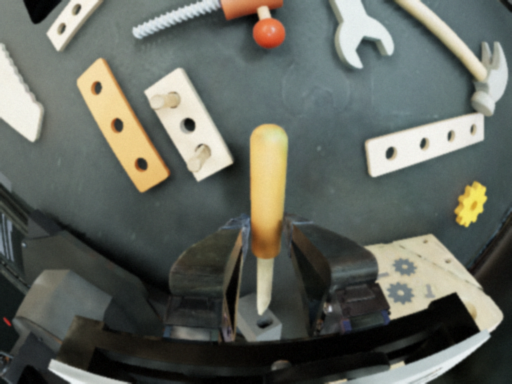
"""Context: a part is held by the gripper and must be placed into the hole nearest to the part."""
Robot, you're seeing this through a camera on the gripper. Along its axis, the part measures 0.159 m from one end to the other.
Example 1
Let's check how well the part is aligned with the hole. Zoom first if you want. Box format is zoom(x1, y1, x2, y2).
zoom(220, 260, 320, 360)
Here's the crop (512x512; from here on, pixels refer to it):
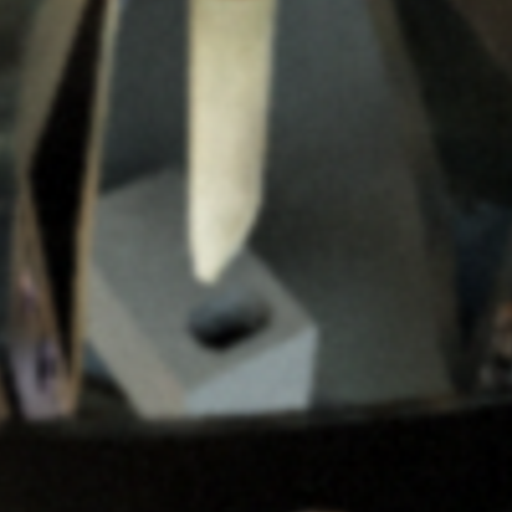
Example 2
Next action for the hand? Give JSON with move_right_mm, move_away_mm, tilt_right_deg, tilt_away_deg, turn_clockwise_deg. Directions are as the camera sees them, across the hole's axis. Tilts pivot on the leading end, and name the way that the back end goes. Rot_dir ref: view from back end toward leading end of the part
{"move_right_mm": 1.7, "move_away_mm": -6.2, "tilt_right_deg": -1, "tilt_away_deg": 5, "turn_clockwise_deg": 0}
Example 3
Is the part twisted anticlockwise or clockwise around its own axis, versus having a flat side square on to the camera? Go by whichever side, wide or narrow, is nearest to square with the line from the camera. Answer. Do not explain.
Clockwise
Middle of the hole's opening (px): [229, 318]
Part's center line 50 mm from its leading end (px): [230, 75]
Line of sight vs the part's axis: 32°
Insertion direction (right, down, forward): [0.01, 0.92, 0.40]
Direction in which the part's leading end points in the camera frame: [0.00, 0.88, 0.48]
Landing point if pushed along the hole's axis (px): [221, 291]
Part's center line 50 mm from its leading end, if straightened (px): [225, 55]
